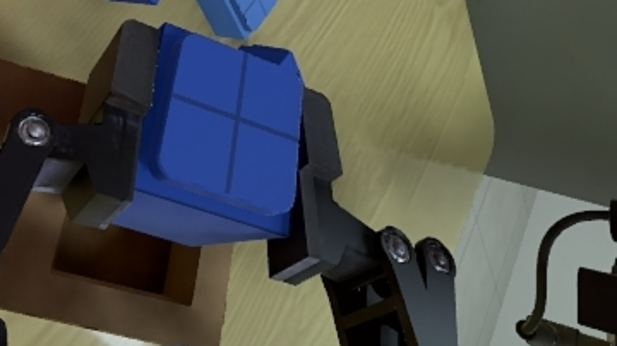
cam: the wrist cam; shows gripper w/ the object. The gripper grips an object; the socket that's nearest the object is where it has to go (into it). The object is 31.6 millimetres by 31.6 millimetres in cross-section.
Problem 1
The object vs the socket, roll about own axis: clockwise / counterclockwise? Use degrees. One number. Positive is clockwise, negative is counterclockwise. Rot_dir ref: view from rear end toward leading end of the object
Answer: 1
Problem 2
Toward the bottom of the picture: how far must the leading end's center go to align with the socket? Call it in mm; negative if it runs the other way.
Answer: 12
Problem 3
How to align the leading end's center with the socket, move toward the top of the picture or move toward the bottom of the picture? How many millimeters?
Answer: 12 mm down
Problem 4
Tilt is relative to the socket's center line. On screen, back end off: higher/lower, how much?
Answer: Higher, 3°
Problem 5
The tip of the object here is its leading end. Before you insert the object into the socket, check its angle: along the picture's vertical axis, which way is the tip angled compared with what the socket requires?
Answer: Down
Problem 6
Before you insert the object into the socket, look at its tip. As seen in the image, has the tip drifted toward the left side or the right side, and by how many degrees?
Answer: The left side, 8 degrees
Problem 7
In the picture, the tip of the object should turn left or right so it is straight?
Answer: right
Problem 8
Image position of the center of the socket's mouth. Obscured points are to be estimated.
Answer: (138, 212)
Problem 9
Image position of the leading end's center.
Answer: (146, 159)
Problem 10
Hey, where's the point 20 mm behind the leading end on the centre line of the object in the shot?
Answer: (181, 143)
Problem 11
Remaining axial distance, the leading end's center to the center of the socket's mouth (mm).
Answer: Unclear when looking along the axis: roughly 0 to 14 mm. A look from the side would settle it.
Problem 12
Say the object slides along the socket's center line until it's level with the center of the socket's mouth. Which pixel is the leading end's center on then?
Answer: (142, 161)
